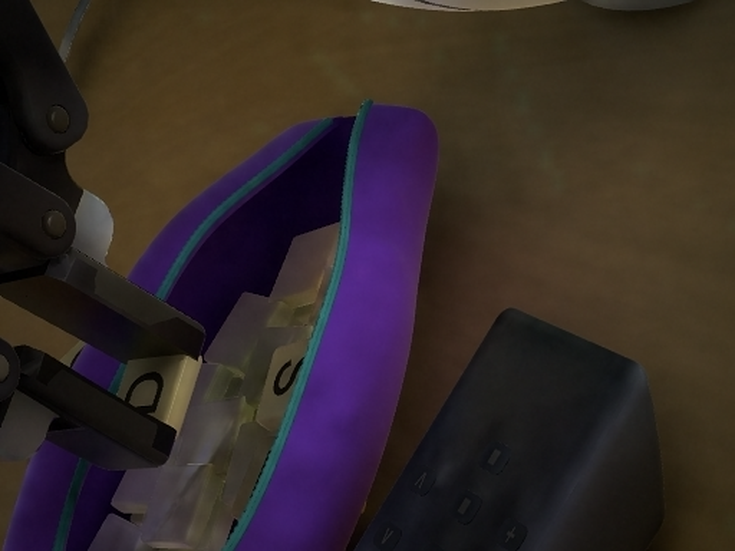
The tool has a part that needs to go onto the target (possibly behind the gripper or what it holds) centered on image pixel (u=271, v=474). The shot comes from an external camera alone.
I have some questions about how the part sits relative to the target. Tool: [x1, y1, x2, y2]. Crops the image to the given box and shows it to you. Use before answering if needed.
[30, 201, 380, 551]
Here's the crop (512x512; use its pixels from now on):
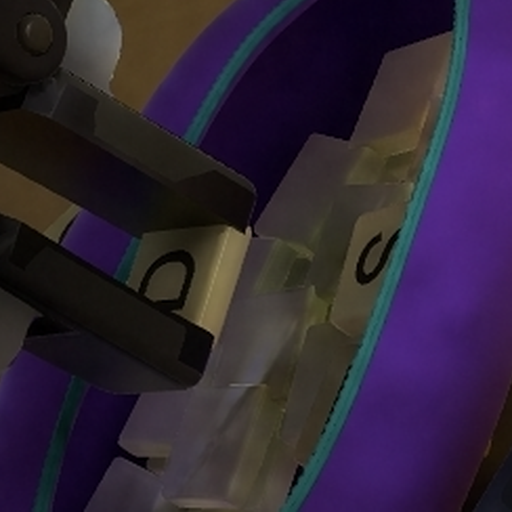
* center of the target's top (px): (352, 399)
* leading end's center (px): (191, 294)
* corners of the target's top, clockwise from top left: (334, 341), (420, 337), (372, 460), (286, 460)
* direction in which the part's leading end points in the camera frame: [0.66, 0.46, 0.60]
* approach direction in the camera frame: [0.66, 0.52, 0.54]
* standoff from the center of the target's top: 30.0 mm
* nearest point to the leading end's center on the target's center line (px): (198, 294)
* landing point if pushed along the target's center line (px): (345, 399)
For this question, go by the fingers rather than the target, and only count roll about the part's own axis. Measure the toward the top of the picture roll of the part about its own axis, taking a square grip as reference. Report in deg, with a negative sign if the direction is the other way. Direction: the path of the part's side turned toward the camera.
1
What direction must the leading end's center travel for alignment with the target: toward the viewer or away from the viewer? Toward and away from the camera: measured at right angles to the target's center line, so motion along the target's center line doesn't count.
toward
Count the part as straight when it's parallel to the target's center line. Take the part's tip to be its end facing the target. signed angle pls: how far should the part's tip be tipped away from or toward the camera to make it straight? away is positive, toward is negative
-4°
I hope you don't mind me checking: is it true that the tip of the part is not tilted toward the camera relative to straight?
Yes
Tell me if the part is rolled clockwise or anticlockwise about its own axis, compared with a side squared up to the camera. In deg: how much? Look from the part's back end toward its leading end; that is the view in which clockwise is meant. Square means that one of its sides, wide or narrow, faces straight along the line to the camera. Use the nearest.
anticlockwise, 22 degrees
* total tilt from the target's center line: 5 degrees
